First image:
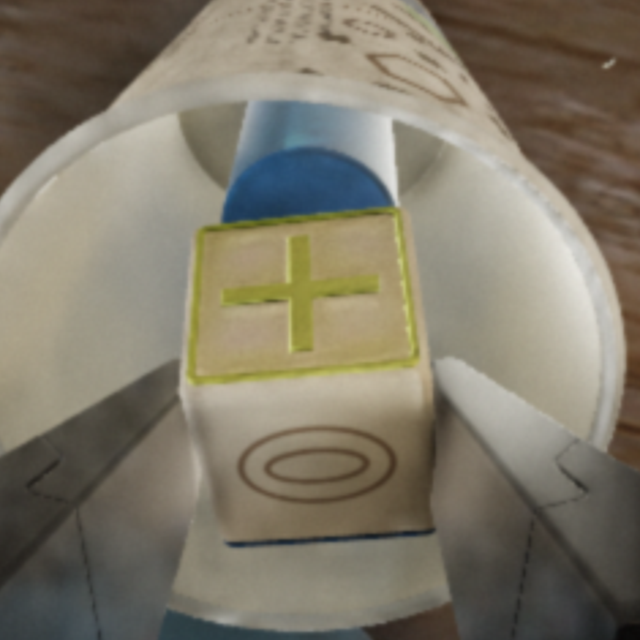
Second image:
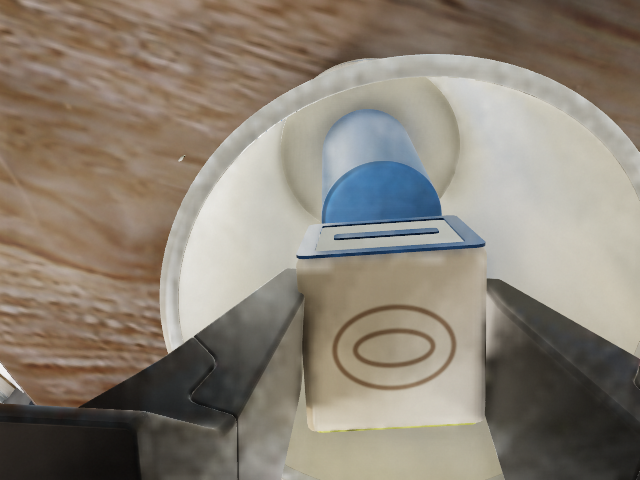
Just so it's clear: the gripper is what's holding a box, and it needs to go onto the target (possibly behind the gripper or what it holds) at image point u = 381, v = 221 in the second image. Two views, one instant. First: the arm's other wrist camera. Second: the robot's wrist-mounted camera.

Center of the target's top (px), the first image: (310, 231)
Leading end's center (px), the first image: (312, 297)
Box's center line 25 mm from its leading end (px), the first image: (308, 431)
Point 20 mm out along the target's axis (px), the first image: (304, 295)
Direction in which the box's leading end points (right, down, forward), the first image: [0.08, -0.63, 0.77]
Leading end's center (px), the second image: (384, 292)
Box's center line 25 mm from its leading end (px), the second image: (397, 342)
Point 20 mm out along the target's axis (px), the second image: (389, 256)
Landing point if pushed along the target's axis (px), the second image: (373, 237)
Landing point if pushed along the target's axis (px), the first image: (319, 206)

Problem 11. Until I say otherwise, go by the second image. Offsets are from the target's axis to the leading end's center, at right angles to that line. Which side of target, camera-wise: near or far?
Far.

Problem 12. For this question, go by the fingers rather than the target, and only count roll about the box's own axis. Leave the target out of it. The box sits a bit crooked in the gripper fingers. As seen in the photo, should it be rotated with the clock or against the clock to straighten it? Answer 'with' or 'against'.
with

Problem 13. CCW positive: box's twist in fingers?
+6°

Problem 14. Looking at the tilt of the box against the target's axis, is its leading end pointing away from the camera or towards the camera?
Away

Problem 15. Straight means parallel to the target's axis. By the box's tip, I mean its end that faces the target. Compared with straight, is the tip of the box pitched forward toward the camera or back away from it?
The tip is pitched back away from the camera.

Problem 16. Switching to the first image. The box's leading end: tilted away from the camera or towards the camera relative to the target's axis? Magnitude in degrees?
Towards, 10 degrees

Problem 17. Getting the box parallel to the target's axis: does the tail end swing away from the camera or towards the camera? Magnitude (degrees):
Towards, 10 degrees
